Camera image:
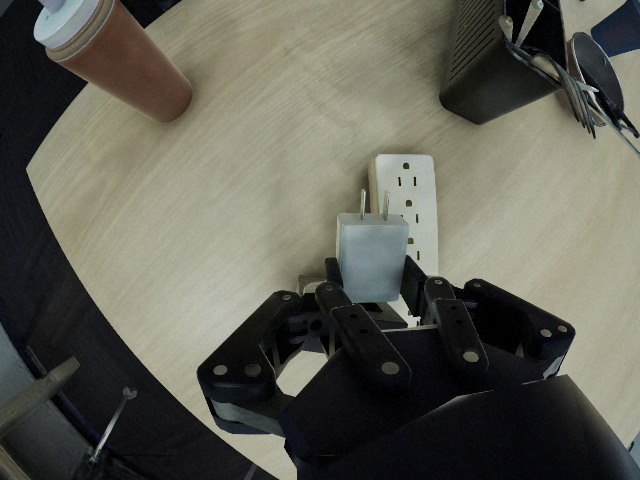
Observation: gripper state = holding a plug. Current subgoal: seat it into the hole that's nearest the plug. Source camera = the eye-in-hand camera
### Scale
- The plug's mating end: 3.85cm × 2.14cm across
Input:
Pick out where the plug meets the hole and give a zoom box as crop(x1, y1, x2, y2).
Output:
crop(280, 170, 460, 350)
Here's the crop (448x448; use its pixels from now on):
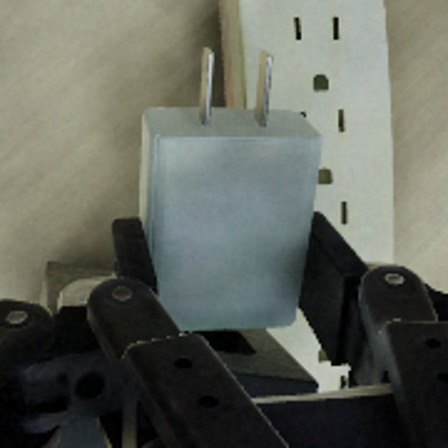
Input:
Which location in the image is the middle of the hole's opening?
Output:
x=174, y=331
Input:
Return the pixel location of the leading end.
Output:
x=214, y=307
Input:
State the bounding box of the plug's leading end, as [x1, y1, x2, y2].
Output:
[133, 283, 299, 334]
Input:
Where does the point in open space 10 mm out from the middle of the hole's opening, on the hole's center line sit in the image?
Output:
x=183, y=294
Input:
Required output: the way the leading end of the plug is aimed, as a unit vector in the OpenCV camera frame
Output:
[-0.02, 0.92, 0.38]
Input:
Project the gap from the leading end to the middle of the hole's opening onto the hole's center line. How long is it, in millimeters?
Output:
8.7 mm
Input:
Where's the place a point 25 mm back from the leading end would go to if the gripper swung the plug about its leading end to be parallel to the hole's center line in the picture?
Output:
x=236, y=209
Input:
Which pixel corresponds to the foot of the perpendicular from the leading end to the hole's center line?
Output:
x=182, y=299
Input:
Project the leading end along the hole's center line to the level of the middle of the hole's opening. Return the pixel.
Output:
x=206, y=340
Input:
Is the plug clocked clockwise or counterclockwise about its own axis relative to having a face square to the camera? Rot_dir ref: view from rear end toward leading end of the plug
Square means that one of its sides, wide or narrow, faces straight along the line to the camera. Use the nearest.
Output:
counterclockwise
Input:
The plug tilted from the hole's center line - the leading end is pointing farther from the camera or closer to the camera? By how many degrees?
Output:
20° farther
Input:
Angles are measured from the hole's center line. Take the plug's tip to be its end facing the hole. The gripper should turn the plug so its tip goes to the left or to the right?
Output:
So the tip goes to the left.
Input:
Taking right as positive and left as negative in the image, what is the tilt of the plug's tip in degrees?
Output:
5°
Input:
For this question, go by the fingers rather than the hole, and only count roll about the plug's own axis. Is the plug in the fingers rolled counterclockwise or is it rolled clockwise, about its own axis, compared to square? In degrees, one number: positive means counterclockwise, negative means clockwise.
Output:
+1
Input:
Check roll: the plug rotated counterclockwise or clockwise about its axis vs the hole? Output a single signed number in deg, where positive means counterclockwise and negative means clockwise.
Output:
+1
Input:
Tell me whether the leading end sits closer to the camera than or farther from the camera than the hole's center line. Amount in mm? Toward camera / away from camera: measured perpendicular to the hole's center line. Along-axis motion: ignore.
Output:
Can't tell exactly from this view: somewhere between 10.0 mm closer and 0.0 mm. A closer look or another angle would help.
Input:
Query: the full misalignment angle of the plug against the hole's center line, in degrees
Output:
21
